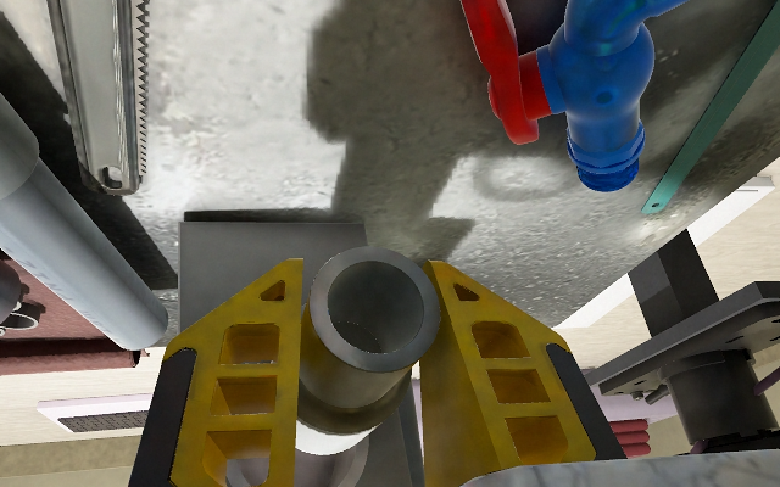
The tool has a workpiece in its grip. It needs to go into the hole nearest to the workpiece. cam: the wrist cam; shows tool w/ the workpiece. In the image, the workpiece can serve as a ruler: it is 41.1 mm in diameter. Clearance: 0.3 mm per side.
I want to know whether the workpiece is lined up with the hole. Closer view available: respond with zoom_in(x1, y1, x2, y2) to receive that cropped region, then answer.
zoom_in(200, 197, 490, 487)
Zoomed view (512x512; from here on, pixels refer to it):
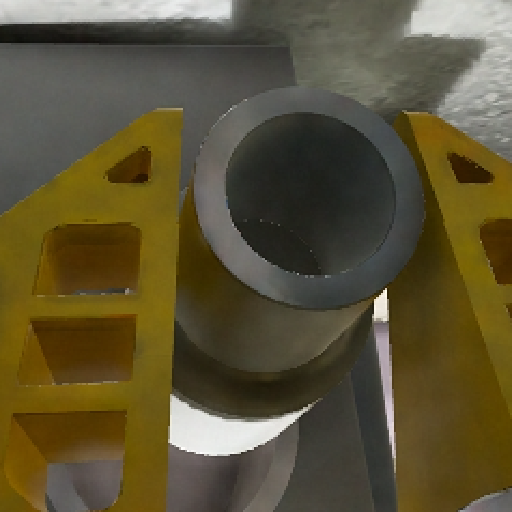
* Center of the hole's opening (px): (172, 424)
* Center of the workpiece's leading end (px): (219, 347)
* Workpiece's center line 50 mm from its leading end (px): (263, 272)
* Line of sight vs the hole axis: 13.6°
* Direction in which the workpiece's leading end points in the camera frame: [-0.24, 0.48, 0.84]
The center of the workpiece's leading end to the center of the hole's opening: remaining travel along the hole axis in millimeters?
Hard to tell from nearly end-on: probably 0 to 13 mm. A side view would help.
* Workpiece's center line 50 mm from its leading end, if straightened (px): (281, 265)
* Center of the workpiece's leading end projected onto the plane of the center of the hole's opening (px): (217, 350)
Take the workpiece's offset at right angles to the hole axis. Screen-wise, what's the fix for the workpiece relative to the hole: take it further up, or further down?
Take it further down on the screen.
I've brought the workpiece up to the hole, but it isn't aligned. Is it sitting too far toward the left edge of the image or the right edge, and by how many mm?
The right edge, 7.8 mm
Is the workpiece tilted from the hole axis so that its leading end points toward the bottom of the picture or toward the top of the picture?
Up
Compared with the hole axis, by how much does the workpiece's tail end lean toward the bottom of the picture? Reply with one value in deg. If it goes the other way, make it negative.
1.8
